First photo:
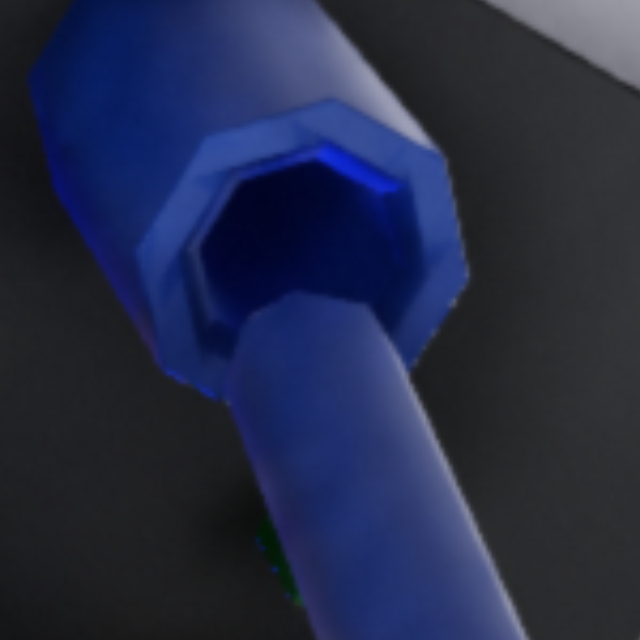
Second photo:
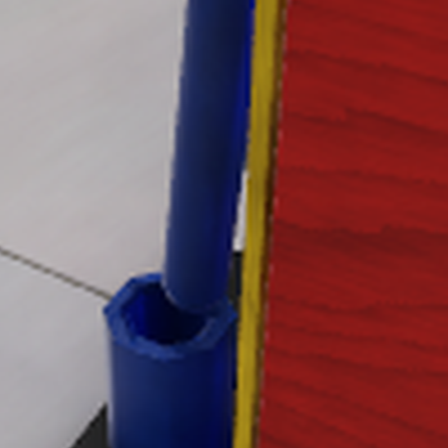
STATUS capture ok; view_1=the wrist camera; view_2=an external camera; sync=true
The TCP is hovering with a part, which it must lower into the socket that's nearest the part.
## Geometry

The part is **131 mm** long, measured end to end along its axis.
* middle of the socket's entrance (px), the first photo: [304, 266]
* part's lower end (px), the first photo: [301, 348]
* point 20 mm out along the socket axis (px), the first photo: [400, 402]
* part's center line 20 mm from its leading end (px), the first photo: [371, 517]
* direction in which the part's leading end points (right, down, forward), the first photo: [-0.19, -0.49, 0.85]
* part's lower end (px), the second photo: [194, 295]
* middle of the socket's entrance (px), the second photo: [170, 311]
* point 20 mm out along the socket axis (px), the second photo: [170, 205]
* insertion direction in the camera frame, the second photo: [-0.13, 0.79, 0.60]
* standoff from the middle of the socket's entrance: 3.9 mm
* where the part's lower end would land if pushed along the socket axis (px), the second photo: [193, 314]
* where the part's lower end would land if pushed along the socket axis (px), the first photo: [284, 323]
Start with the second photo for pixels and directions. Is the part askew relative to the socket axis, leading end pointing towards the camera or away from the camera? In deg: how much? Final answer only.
3.7° away
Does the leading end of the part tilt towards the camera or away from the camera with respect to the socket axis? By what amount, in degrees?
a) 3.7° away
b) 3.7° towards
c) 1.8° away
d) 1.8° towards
a
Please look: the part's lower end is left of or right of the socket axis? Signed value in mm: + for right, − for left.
+3.3
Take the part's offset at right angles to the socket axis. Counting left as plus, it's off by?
-3.3 mm
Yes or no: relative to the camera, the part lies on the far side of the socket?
No
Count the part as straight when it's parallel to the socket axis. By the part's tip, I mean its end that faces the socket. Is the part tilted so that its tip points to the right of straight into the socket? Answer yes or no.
no
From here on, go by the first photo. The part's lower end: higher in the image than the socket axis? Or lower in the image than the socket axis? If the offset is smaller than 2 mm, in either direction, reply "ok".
lower
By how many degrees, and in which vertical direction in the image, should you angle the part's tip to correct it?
3.6° down
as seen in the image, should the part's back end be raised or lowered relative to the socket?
it should be raised.
